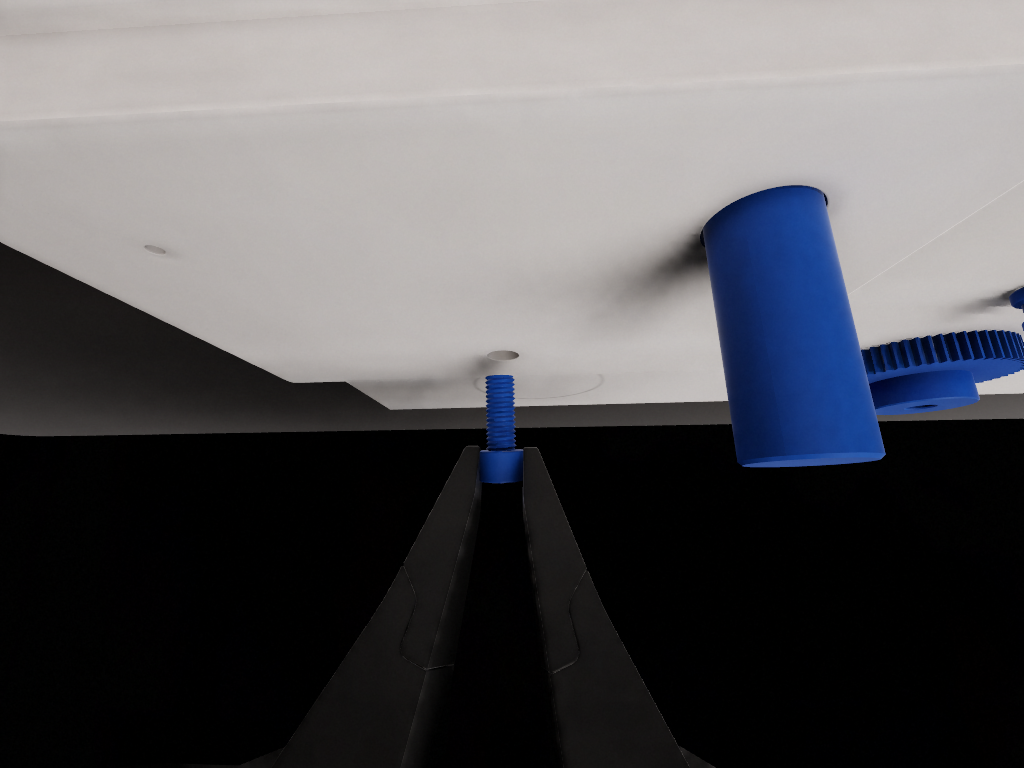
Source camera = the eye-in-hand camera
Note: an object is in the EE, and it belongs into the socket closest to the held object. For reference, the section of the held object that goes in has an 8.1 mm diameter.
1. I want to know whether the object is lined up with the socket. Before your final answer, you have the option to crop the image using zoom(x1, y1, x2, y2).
zoom(380, 310, 580, 510)
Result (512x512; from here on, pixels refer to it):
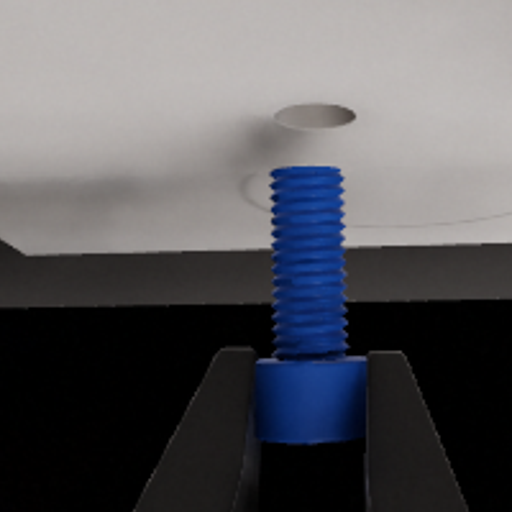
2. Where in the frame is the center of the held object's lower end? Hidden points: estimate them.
(307, 170)
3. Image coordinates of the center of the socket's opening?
(314, 117)
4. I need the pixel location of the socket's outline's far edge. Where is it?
(314, 130)
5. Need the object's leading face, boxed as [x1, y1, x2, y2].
[269, 166, 345, 174]
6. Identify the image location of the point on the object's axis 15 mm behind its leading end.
(309, 309)
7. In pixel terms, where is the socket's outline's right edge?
(355, 117)
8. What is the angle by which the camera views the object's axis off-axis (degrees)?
83
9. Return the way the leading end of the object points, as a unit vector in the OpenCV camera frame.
[-0.02, -0.99, 0.10]
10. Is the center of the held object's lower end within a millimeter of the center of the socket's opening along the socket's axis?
no
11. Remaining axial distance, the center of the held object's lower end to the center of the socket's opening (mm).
7 mm
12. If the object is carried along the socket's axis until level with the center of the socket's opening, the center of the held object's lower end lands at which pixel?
(306, 109)
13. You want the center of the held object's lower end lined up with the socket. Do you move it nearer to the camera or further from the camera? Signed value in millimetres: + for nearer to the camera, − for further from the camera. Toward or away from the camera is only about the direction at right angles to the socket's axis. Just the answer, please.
-3
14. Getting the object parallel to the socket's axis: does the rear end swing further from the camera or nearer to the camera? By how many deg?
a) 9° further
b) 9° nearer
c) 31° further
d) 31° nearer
b
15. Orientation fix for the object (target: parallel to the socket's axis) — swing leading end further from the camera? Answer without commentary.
yes
